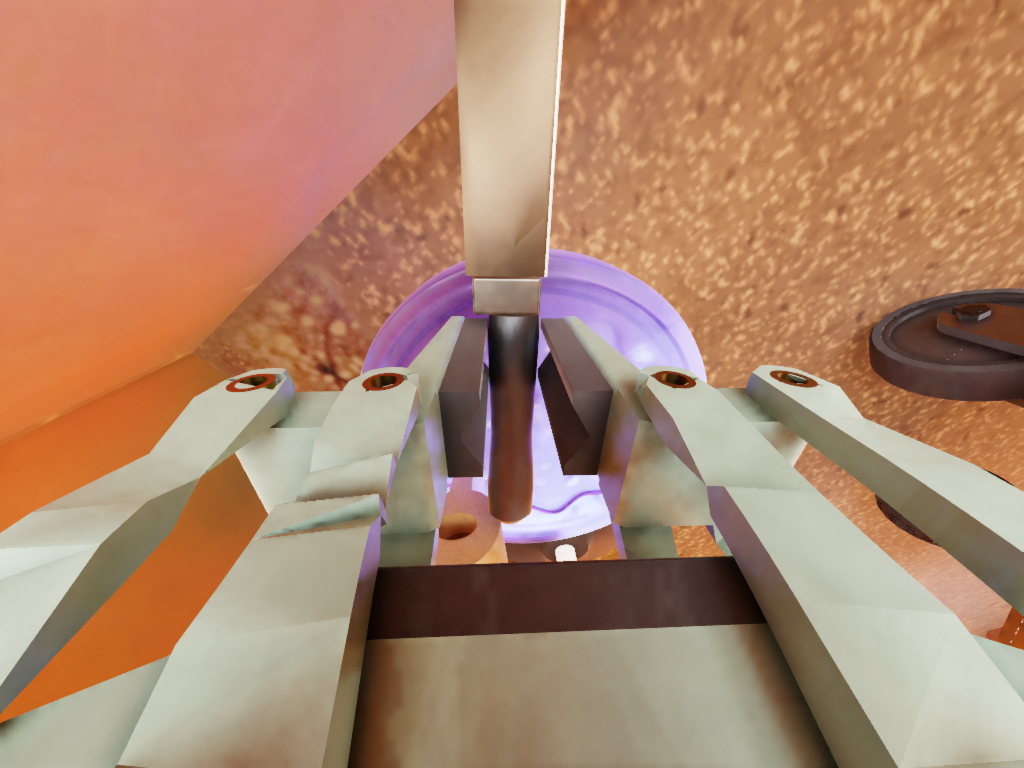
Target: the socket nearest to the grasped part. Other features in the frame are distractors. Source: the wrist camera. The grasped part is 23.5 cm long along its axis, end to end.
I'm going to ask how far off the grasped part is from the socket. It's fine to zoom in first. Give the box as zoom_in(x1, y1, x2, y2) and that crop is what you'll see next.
zoom_in(420, 360, 690, 630)
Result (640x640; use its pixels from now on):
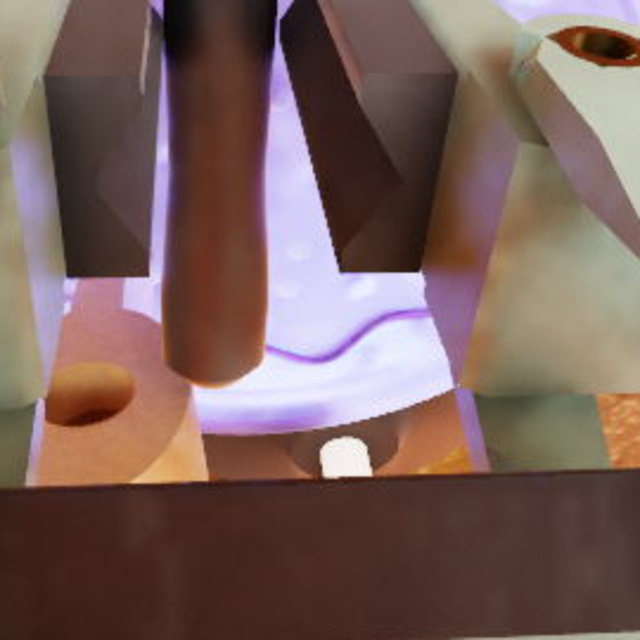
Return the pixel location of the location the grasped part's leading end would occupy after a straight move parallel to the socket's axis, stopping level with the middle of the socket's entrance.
[214, 384]
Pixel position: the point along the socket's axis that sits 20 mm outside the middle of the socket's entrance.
[63, 324]
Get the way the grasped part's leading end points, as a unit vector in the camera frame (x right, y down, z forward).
[-0.02, 0.89, 0.46]
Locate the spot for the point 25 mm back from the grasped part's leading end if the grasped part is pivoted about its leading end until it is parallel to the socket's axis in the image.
[200, 284]
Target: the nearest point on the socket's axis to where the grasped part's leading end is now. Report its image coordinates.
[81, 384]
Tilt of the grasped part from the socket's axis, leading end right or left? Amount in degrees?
6° left
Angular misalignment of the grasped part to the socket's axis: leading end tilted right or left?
Left
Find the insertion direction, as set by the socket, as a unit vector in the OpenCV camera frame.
[0.08, 0.86, 0.51]
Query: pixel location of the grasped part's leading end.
[213, 376]
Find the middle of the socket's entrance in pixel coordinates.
[84, 393]
